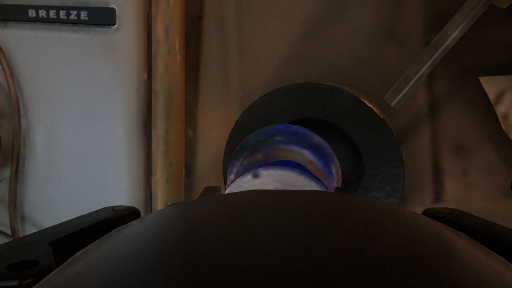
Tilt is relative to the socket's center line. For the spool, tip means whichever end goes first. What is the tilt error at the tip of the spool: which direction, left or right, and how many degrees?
Left, 13°
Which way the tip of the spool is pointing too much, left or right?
It points too much to the left.
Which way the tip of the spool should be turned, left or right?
It should be turned to the right.
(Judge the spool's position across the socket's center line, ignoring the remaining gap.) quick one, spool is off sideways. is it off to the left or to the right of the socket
to the left
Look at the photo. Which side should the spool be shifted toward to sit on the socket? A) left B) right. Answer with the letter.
B
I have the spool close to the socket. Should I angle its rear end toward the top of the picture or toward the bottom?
Top
